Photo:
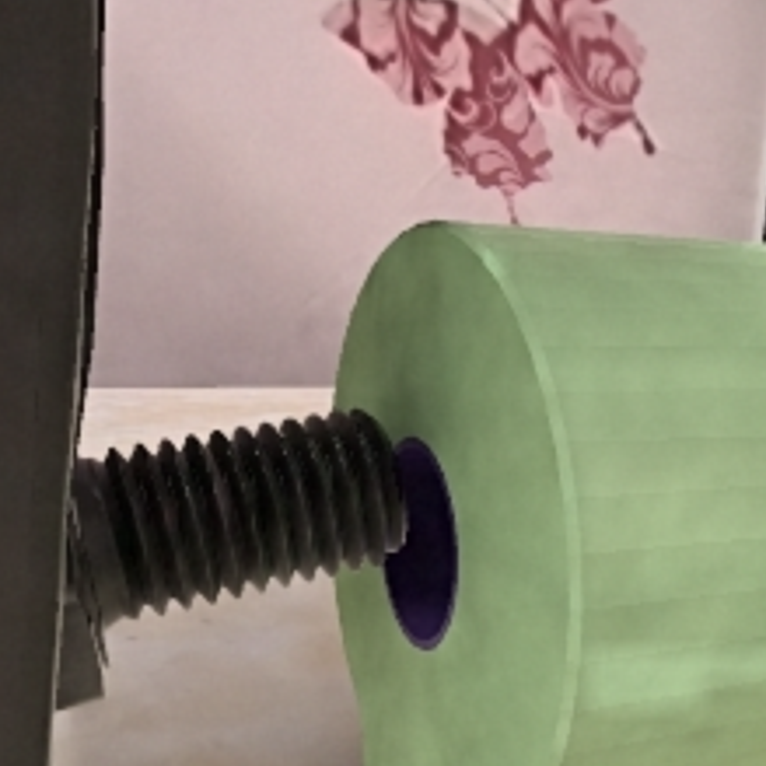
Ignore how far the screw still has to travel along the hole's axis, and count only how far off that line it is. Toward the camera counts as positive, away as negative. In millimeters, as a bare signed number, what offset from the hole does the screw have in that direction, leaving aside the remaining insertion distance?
-3.2

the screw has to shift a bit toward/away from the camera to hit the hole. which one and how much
toward, 3.2 mm

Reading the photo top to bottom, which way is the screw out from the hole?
Toward the top

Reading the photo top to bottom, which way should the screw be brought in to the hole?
Toward the bottom

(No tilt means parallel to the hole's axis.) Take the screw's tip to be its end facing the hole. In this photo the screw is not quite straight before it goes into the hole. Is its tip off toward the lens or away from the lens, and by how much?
Toward the lens, 3°

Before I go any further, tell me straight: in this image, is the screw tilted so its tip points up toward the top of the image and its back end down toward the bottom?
Yes

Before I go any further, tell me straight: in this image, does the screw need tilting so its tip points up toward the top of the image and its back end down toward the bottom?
No
